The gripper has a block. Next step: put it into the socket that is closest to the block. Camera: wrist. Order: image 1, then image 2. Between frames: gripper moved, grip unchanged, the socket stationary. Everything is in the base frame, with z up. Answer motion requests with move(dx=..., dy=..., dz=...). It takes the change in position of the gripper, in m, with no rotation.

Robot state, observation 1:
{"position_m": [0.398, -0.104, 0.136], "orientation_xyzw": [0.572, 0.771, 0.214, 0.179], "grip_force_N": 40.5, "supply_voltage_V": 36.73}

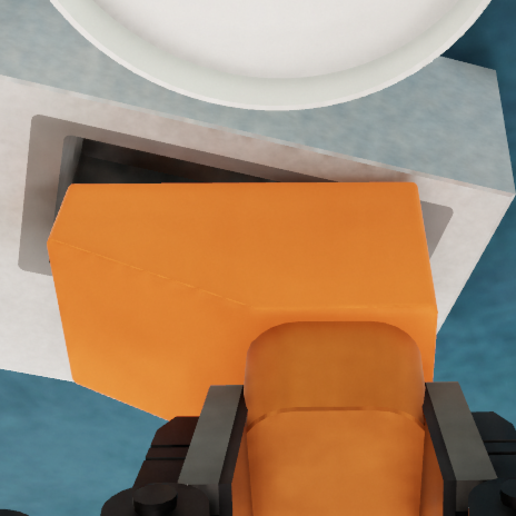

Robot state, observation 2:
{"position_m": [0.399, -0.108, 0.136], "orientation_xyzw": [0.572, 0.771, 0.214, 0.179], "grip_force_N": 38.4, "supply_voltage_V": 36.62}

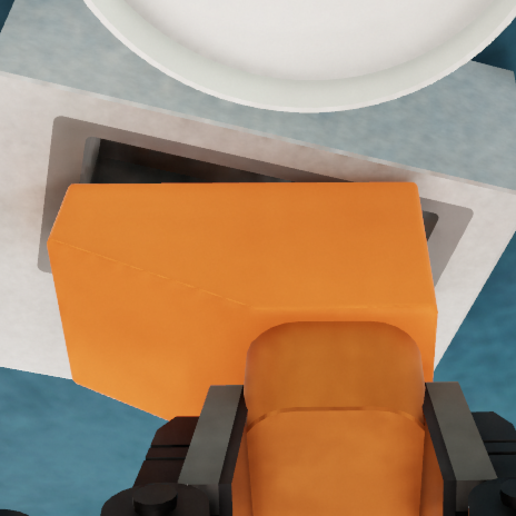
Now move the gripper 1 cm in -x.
move(dx=-0.010, dy=0.000, dz=0.000)

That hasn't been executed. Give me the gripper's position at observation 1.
[0.398, -0.104, 0.136]
